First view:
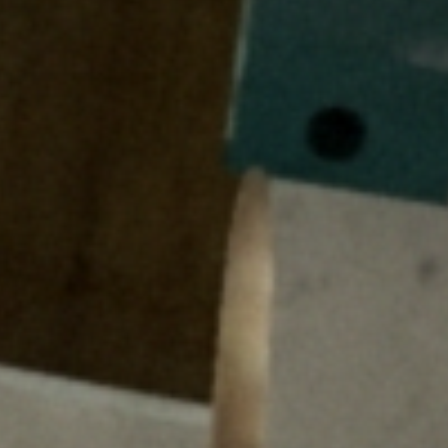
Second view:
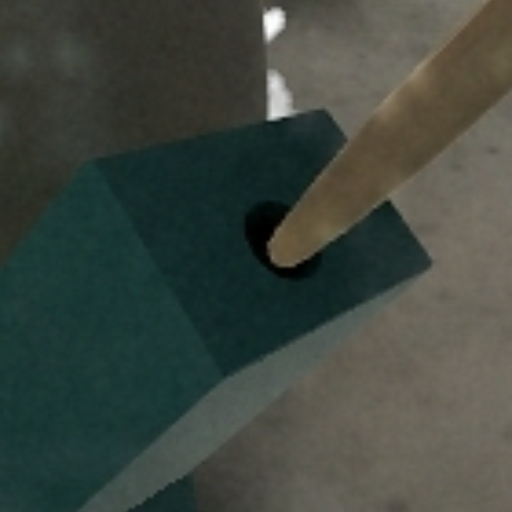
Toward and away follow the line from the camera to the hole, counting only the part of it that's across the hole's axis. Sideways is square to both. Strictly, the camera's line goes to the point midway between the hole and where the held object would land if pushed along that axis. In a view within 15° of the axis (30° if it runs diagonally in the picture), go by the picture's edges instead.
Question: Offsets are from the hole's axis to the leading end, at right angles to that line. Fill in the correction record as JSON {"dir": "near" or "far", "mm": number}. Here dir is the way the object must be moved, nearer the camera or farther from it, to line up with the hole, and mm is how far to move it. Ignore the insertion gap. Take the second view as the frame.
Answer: {"dir": "far", "mm": 10.1}
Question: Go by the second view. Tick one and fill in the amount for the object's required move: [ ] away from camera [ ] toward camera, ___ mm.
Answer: Away from camera, 10.1 mm
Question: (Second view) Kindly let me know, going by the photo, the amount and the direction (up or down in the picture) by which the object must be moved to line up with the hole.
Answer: Up, 0.7 mm
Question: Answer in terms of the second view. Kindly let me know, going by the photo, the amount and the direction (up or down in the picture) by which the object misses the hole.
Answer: Down, 0.7 mm
